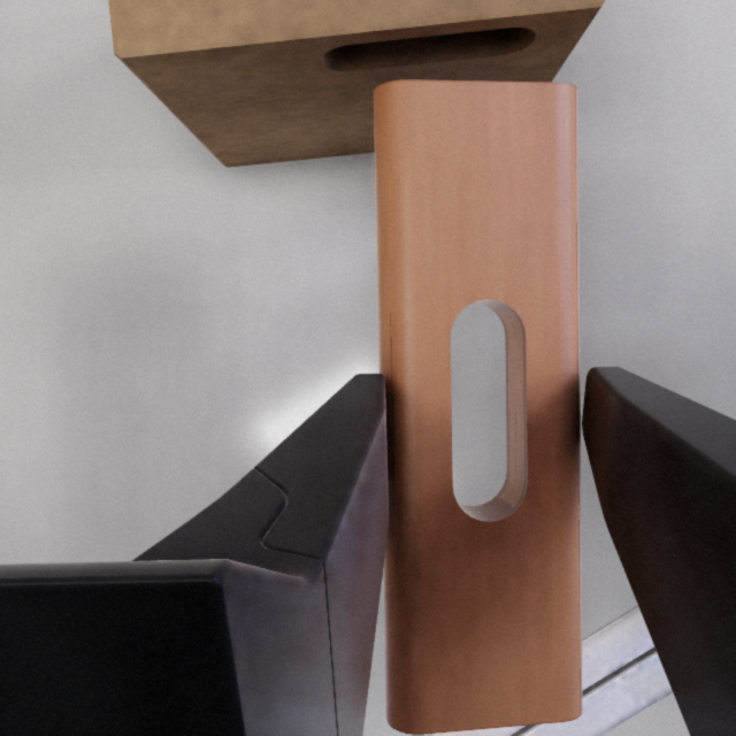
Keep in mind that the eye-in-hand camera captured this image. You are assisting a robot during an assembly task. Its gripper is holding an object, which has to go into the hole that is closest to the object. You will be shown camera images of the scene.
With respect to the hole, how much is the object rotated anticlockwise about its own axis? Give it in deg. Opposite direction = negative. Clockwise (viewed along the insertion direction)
-8

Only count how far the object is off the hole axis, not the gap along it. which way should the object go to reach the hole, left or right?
left

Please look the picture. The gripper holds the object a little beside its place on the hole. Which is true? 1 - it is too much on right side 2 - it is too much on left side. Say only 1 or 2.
1

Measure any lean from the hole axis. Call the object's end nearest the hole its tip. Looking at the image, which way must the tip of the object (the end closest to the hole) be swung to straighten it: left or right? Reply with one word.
left

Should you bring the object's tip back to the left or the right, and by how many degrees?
The left, 4°

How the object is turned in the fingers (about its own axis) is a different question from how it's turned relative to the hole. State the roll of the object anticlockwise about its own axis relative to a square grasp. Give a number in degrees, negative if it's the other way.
-8
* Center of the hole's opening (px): [428, 50]
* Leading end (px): [475, 91]
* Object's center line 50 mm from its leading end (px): [480, 446]
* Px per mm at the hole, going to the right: 7.2
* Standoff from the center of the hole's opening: 7 mm
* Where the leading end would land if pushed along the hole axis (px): [471, 44]
